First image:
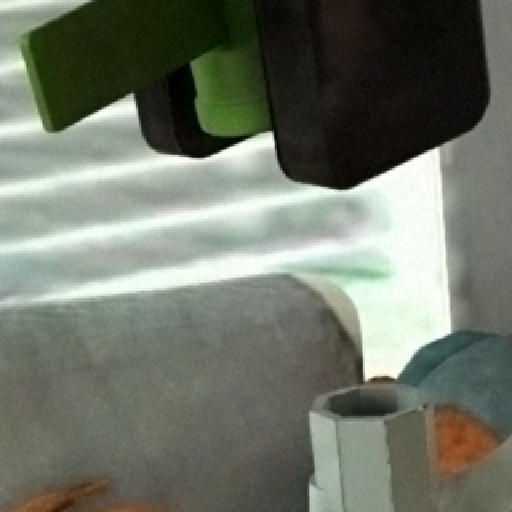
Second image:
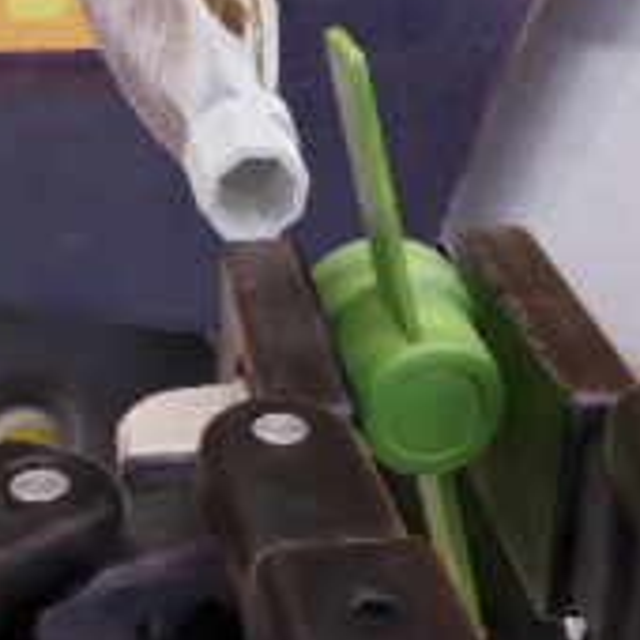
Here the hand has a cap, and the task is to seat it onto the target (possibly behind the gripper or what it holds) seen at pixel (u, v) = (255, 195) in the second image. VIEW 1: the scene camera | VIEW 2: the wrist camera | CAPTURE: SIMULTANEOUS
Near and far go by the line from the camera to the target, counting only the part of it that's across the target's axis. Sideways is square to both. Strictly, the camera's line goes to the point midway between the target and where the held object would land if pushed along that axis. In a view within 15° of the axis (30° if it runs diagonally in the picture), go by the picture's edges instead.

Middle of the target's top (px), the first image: [370, 401]
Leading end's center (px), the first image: [290, 106]
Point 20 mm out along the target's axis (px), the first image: [354, 215]
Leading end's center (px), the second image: [373, 323]
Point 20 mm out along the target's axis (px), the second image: [293, 287]
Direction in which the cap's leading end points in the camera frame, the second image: [-0.09, -0.46, 0.88]
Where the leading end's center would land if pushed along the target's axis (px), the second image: [302, 171]
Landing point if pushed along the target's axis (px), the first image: [317, 398]

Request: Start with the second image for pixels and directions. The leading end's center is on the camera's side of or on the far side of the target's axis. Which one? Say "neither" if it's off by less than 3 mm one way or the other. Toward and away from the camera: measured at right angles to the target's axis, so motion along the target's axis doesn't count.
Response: neither

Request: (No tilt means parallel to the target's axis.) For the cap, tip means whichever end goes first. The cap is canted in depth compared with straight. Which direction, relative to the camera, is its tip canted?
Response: Away from the camera

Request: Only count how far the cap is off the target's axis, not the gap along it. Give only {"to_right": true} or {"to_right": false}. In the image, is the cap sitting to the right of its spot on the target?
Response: {"to_right": true}
